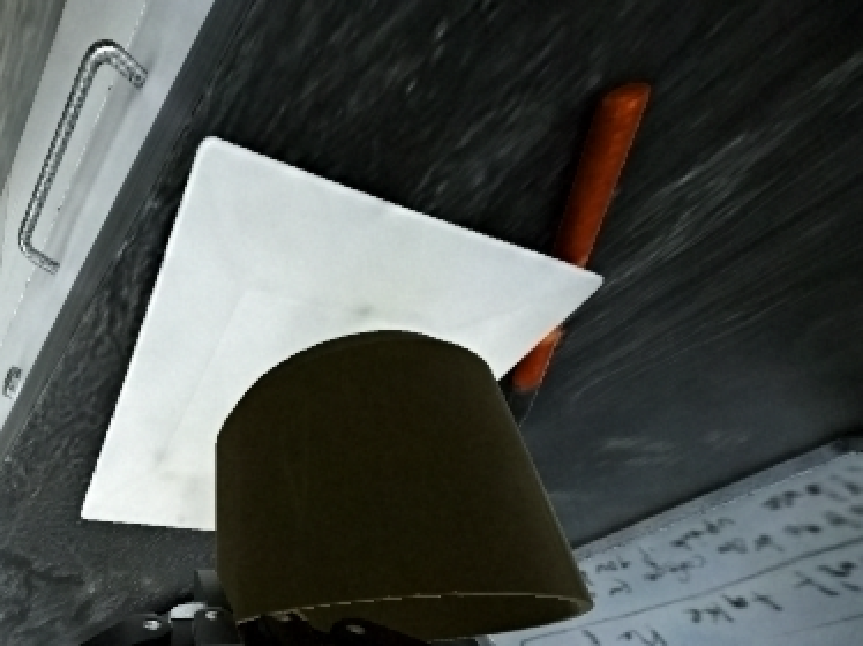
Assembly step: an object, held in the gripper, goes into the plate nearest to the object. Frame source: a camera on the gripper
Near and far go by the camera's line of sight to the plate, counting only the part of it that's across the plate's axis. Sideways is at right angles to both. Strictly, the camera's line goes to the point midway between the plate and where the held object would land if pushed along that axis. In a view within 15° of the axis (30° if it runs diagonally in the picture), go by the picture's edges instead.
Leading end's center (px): [333, 405]
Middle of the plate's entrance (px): [294, 418]
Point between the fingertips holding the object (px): [219, 593]
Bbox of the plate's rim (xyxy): [92, 145, 589, 532]
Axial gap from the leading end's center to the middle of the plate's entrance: 28 mm
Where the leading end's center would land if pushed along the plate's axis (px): [311, 364]
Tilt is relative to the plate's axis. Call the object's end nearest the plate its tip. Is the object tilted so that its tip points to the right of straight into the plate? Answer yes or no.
yes
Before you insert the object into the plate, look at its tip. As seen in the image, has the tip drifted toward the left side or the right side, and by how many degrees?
The right side, 13 degrees
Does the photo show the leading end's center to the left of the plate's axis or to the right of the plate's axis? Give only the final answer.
Right
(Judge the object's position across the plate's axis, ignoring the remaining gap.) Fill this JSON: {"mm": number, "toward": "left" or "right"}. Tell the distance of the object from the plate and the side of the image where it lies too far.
{"mm": 17, "toward": "right"}
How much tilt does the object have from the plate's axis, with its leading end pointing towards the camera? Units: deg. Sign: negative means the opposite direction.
8
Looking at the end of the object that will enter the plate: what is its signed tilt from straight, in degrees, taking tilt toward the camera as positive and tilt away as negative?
8°
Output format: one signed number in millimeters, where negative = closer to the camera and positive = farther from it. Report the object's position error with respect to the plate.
-26
